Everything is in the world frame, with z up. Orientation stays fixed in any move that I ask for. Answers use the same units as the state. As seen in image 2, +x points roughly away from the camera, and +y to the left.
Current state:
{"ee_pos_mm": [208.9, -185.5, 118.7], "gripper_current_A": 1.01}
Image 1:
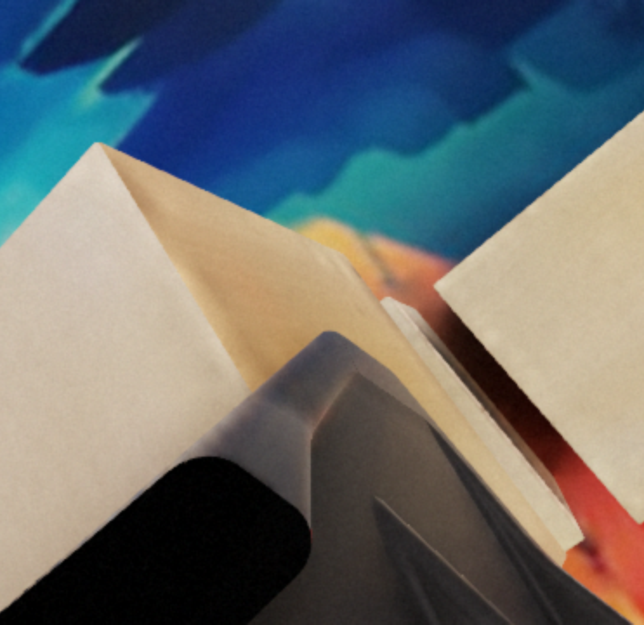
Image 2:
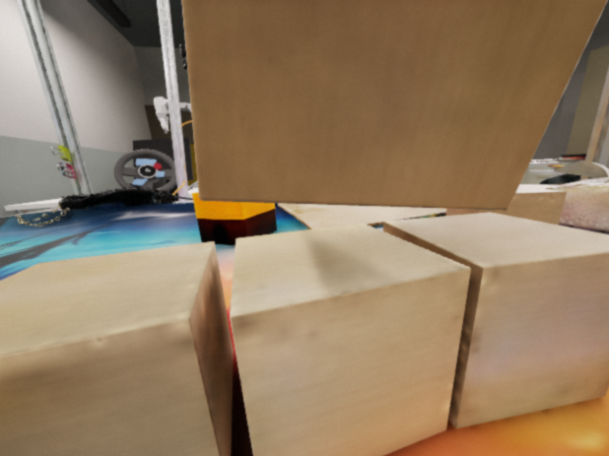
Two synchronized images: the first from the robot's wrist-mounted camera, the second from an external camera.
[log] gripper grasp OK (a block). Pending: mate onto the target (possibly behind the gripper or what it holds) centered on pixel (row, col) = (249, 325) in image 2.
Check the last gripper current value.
1.01 A
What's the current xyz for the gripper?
[208.9, -185.5, 118.7]
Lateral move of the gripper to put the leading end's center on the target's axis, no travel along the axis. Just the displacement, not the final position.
[7.7, 2.6, 0.0]
